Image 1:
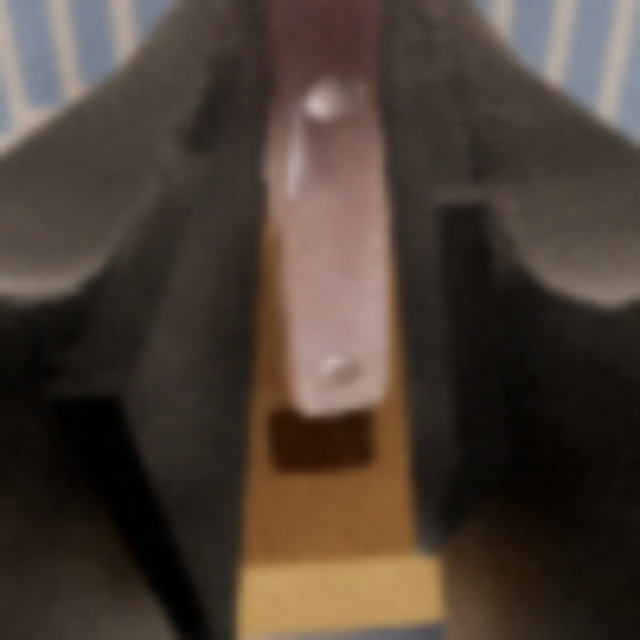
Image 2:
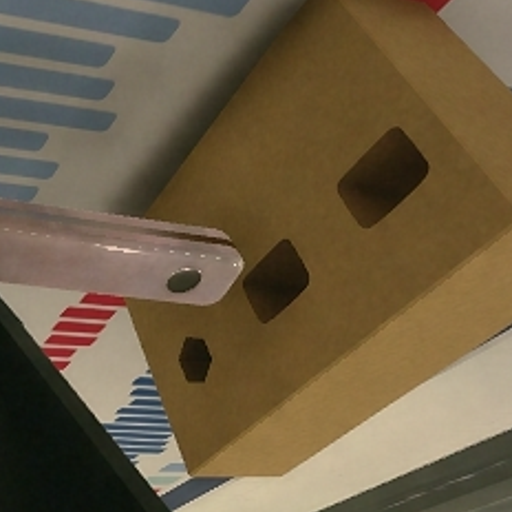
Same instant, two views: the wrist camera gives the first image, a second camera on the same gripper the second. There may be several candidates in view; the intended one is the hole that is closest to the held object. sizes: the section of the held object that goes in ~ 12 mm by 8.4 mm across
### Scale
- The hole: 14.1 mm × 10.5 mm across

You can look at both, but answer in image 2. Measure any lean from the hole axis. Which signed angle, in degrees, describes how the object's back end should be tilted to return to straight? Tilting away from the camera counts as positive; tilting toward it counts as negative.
-2°
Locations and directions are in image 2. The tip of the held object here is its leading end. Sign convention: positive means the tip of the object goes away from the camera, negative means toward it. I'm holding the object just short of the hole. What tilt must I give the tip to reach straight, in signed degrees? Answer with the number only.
2
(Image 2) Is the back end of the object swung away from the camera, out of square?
Yes
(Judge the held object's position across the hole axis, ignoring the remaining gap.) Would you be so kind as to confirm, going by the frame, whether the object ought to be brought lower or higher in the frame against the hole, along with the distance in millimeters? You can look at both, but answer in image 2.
Lower, 1.3 mm
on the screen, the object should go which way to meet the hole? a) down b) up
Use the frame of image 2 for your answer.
a
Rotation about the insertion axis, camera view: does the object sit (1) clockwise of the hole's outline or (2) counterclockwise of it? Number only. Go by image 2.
2
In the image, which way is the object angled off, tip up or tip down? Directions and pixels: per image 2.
Tip down
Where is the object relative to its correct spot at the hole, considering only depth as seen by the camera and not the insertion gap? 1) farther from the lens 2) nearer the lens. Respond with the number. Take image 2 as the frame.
2
